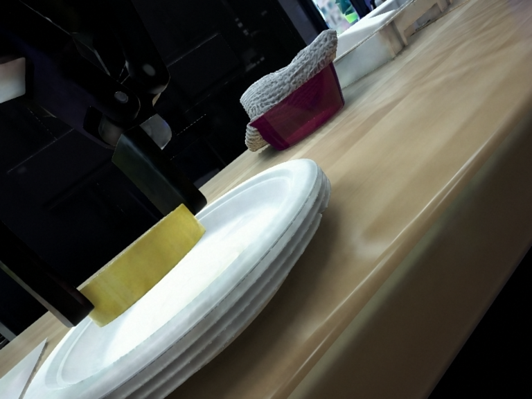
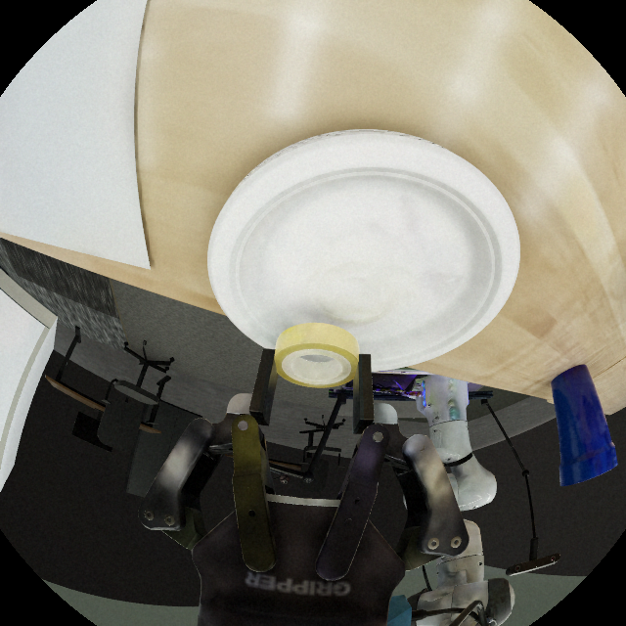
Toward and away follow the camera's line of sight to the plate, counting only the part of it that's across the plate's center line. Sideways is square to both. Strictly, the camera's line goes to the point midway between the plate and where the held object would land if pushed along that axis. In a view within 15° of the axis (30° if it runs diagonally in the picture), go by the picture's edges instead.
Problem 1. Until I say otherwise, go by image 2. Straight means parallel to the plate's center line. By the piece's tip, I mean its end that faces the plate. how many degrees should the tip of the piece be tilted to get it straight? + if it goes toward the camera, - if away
+5°

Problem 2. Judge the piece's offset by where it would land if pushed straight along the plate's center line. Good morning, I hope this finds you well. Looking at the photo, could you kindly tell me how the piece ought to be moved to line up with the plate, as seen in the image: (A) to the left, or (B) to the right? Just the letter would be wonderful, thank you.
B

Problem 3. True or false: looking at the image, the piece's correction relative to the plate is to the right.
True

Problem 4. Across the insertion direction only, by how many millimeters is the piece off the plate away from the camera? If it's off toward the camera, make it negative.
+29.9 mm

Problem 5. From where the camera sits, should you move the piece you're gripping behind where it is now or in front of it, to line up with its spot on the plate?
In front
